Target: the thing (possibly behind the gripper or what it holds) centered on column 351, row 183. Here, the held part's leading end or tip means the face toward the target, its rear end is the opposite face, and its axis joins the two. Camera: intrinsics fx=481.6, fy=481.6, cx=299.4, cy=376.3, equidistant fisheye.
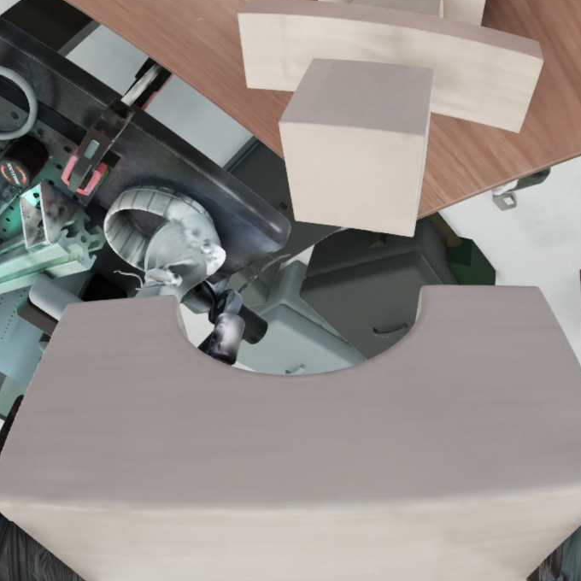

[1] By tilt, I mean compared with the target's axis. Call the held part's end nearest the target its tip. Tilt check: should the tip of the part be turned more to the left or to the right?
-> right

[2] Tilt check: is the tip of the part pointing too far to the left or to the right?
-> left

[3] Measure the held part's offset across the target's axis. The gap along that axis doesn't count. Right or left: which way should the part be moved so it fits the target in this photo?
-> left

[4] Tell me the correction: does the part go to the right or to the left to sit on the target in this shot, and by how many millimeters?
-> To the left, 1.1 millimeters

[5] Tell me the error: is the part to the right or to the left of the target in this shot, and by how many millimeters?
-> To the right, 1.1 millimeters

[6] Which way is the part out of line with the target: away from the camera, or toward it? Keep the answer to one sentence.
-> It is out of line toward the camera.

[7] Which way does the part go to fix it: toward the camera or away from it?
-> Away from the camera, 11.3 mm.

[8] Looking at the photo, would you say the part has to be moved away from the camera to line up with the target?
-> Yes

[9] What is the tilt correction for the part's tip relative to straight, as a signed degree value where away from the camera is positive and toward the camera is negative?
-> -20°

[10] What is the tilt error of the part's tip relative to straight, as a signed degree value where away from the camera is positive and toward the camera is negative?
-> +20°

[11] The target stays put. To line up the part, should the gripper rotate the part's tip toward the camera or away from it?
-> Rotate the tip 20° toward the camera.
